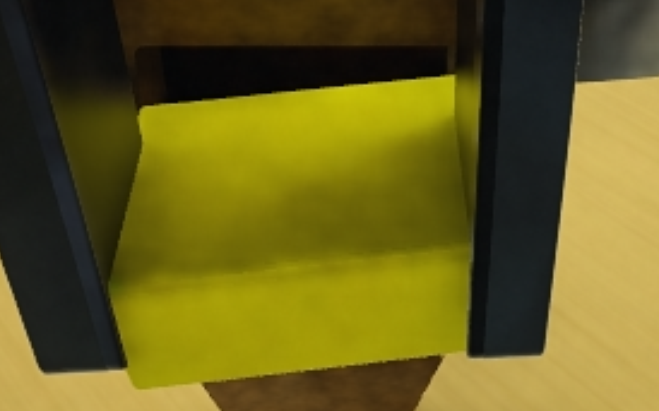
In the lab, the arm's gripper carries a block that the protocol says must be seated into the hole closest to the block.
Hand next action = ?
Tilt the block's back end 4° closer to the camera, pivoting on its leading end. Turn it 7° clockwise, as seen from its back end. Shift the block 0.6 mm left and 0.8 mm closer to the camera. Then push it straight in.
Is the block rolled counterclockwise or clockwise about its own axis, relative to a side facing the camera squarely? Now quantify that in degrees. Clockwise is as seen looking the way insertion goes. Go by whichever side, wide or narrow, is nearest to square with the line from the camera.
counterclockwise, 12°
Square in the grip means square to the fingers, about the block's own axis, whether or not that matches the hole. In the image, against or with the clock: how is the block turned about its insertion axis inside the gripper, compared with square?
against the clock
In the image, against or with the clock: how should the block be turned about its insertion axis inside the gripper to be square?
with the clock
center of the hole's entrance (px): [307, 106]
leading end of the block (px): [313, 139]
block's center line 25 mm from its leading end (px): [306, 305]
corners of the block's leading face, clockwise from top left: [137, 103], [463, 70], [472, 171], [171, 203]
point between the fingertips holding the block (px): [307, 294]
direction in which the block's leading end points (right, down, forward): [-0.13, -0.66, 0.74]
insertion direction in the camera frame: [-0.17, -0.60, 0.78]
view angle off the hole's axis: 28°
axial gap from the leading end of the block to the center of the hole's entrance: 5.4 mm
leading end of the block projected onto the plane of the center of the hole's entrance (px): [312, 113]
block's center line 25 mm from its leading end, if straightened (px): [315, 288]
